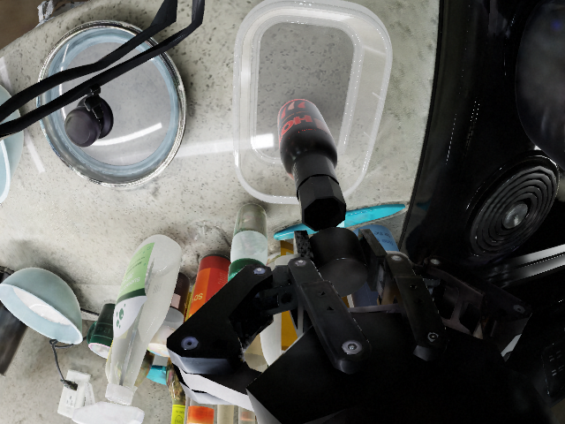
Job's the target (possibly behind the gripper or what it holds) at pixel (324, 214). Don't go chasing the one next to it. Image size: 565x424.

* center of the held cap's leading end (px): [331, 249]
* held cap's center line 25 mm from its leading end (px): [339, 279]
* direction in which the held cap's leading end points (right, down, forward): [-0.03, -0.55, 0.83]
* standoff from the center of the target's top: 14.7 mm
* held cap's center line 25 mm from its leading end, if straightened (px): [339, 282]
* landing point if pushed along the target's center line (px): [327, 232]
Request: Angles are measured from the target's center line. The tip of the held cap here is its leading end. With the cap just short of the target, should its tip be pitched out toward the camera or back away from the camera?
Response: Out toward the camera
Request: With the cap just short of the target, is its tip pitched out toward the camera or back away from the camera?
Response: Back away from the camera
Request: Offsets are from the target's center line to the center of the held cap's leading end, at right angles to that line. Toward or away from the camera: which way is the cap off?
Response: Away from the camera
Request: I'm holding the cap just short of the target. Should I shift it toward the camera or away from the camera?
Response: I should shift it toward the camera.
